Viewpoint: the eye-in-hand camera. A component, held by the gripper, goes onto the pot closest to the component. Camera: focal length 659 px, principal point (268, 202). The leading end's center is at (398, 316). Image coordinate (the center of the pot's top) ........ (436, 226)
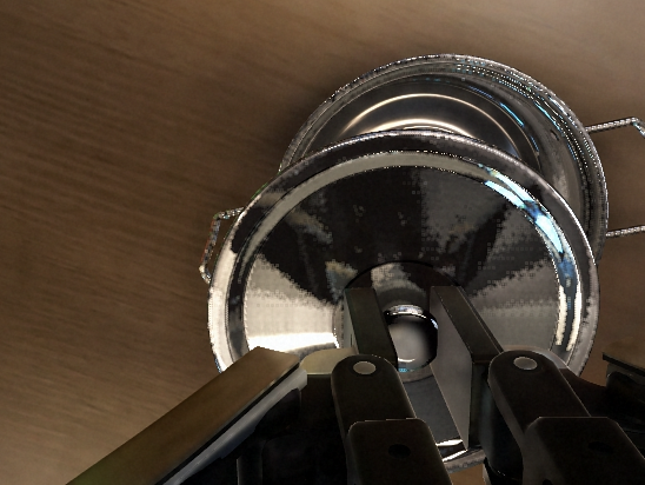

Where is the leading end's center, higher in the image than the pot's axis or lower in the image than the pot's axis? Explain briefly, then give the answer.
Leading end at (398, 316), pot at (436, 226)
Gap along the axis ≈ 29.9 mm
Pushed straight on, it lands at (383, 279)
Its miss has a component of 53.7 px down in the image
Scale that way ≈ 3.21 px/mm
Offset = 53.7 / 3.21 = 16.7 mm
So: Lower
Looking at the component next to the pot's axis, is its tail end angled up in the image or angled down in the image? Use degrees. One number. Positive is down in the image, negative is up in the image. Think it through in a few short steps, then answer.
Leading end at (398, 316)
10 mm back along its center line: (404, 336)
If it were straight, that would be at (405, 332)
The difference has a component of 4.0 px down in the image
At about 3.85 px/mm, that's 4.0 / 3.85 = 1.0 mm
Its tail end leans asin(1.0 / 10) = 6° that way, so its leading end points up in the image
So: 6
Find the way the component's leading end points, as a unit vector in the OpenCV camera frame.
[0.04, -0.31, 0.95]
